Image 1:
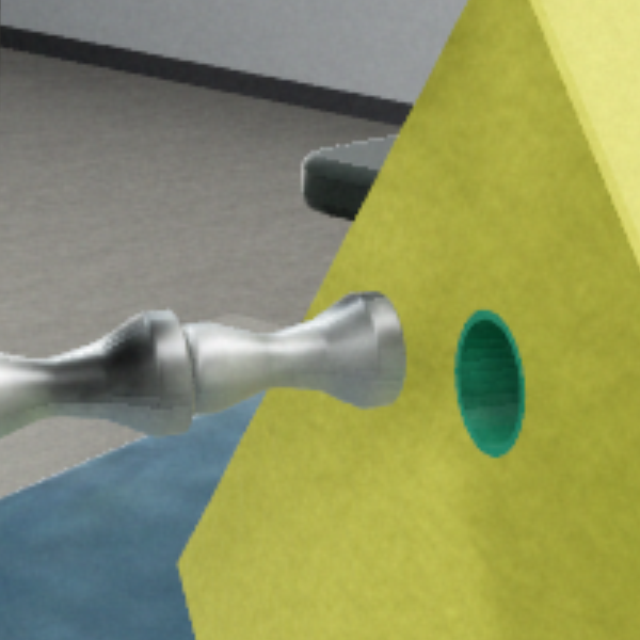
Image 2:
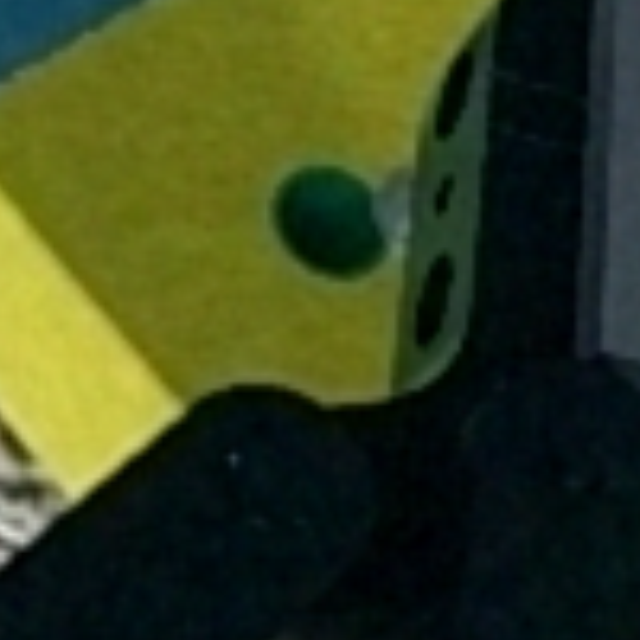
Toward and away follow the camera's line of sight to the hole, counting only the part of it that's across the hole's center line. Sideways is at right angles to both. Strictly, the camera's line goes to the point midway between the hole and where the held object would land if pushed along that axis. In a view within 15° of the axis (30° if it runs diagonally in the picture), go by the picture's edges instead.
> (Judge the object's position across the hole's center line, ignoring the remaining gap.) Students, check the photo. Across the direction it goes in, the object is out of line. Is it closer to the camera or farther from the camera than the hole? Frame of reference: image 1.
Farther
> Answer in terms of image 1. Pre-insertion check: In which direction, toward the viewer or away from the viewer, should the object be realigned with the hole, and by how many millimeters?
Toward the viewer, 5.3 mm
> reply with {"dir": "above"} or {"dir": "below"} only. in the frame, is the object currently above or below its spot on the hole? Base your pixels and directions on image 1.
{"dir": "above"}
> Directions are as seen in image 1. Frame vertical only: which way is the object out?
Toward the top
